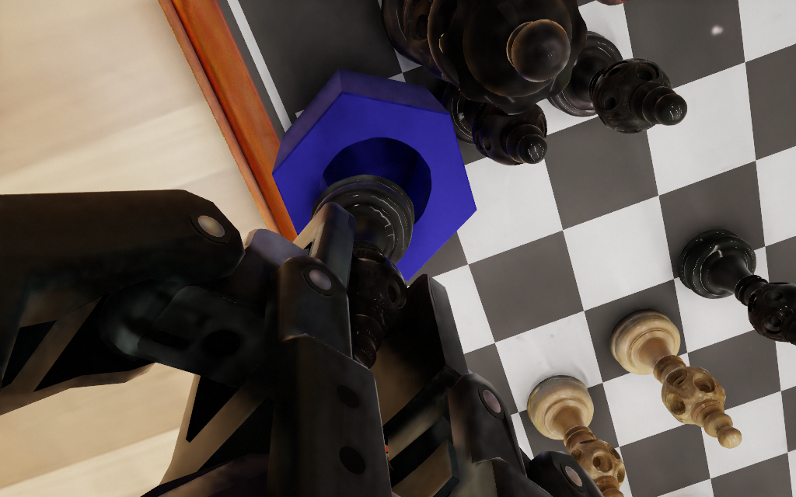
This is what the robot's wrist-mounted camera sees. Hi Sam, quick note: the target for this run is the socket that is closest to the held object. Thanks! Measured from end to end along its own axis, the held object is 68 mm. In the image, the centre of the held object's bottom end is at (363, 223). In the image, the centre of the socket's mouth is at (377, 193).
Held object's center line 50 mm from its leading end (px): (360, 310)
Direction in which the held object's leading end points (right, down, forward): [-0.03, -0.41, 0.91]
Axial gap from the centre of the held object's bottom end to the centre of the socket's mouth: 4.6 mm
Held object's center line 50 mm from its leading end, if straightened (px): (376, 307)
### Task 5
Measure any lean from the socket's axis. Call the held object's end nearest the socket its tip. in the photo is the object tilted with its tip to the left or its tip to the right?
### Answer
right
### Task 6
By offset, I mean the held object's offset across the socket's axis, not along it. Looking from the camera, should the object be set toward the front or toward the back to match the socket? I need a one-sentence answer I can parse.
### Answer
It should be set toward the front.
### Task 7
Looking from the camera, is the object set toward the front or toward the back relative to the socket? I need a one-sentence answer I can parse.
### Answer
It is set toward the back.
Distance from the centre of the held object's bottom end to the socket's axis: 8.6 mm
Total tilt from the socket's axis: 4°
